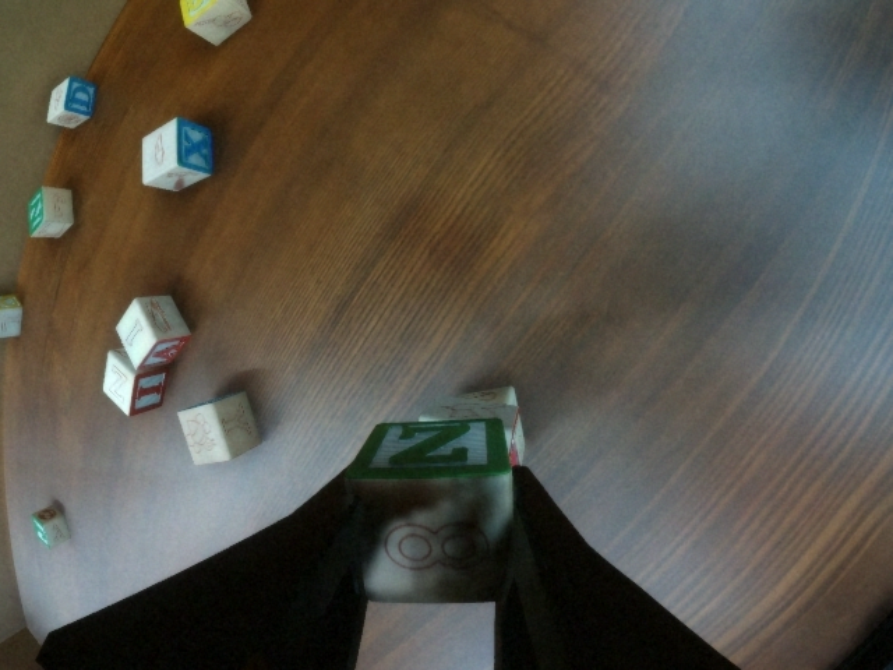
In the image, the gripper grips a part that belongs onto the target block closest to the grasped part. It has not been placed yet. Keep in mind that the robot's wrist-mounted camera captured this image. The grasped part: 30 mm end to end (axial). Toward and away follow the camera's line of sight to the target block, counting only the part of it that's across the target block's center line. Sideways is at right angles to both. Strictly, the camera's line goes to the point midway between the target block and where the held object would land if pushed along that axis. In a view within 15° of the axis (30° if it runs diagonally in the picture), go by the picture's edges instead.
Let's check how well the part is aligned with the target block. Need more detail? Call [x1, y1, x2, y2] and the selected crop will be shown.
[290, 260, 650, 620]
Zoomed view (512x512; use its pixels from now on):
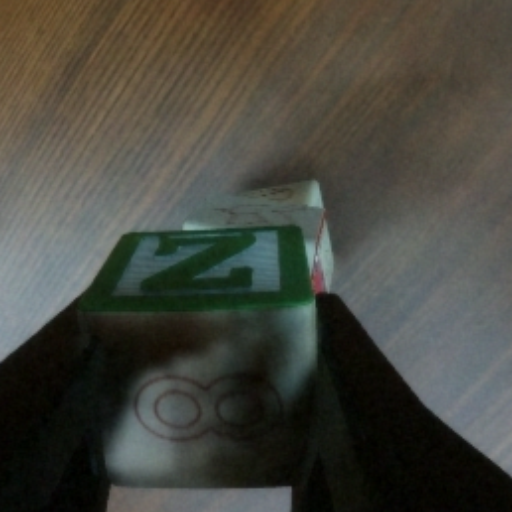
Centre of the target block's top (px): (241, 293)
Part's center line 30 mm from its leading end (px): (201, 407)
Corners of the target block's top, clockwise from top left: (181, 221), (318, 242), (300, 360), (172, 336)
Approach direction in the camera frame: [0.22, -0.11, 0.97]
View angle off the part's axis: 27°
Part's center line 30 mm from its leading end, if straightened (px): (165, 397)
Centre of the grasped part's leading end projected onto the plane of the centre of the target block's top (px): (250, 250)

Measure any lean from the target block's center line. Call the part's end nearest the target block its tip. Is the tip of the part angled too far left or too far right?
Too far left

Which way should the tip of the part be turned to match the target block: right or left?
Right

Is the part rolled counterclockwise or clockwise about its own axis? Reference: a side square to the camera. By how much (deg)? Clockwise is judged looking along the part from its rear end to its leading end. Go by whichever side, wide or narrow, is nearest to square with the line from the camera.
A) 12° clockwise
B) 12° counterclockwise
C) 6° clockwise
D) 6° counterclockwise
B

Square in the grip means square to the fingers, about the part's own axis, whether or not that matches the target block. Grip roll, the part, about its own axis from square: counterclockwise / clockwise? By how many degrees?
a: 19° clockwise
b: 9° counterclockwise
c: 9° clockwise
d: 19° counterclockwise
b

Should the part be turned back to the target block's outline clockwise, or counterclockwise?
clockwise

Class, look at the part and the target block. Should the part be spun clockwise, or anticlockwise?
clockwise

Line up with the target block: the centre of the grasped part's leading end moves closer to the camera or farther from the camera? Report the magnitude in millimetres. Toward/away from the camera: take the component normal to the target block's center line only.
Farther, 10.2 mm
